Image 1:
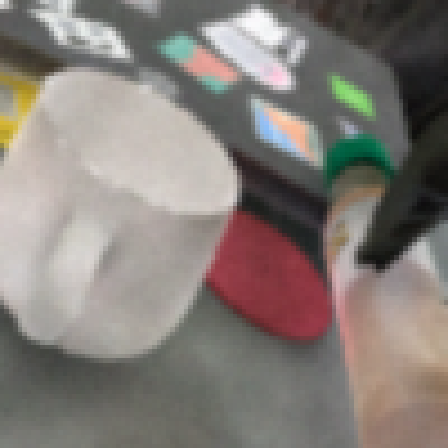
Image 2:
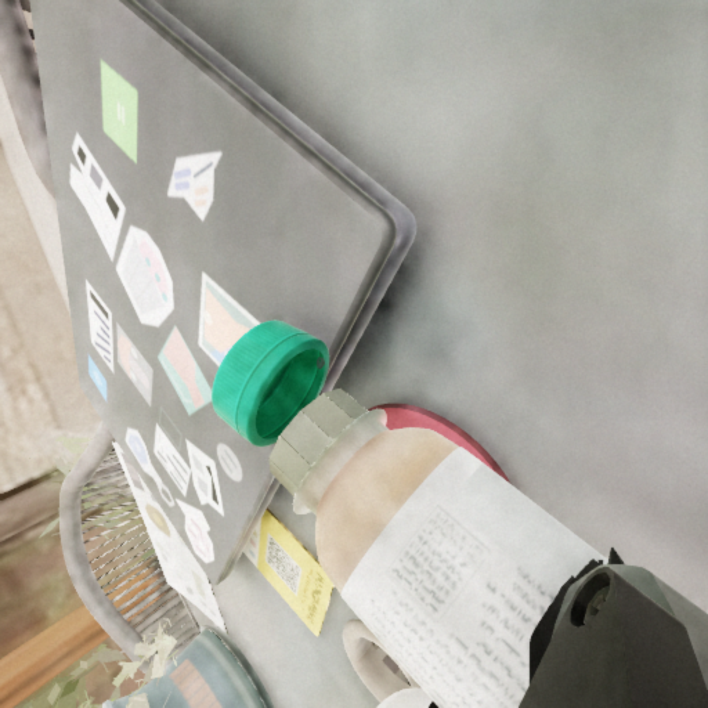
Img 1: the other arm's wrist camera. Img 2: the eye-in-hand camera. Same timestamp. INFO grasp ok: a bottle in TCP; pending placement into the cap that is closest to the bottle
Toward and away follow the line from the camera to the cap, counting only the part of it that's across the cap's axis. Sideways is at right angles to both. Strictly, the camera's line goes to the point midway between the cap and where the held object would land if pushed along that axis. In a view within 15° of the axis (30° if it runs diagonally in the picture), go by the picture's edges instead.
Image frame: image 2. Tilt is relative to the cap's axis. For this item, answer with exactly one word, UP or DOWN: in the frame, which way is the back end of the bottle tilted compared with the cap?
DOWN
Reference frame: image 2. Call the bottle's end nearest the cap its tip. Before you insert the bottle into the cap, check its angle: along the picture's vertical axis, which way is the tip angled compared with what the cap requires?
Up
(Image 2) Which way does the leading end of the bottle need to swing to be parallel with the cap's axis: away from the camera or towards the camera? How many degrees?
Towards, 1°
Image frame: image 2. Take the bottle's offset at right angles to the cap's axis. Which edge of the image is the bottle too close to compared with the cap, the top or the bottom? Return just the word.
bottom
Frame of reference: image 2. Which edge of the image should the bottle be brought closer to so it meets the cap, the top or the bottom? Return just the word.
top
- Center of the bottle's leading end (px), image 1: [360, 194]
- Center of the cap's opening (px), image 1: [362, 187]
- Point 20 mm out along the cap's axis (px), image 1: [369, 215]
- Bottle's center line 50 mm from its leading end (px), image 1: [378, 258]
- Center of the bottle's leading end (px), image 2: [310, 431]
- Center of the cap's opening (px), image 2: [292, 394]
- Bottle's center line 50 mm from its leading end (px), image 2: [434, 546]
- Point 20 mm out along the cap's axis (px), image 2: [340, 425]
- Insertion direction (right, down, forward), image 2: [-0.81, -0.45, 0.37]
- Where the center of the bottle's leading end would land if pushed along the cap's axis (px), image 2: [284, 413]
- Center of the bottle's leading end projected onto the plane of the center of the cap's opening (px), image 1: [355, 178]
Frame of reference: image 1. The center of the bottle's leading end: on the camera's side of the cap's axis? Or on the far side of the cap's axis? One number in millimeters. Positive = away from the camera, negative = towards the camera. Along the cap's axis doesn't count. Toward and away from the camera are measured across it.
-7
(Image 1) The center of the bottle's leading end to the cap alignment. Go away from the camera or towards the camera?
Away
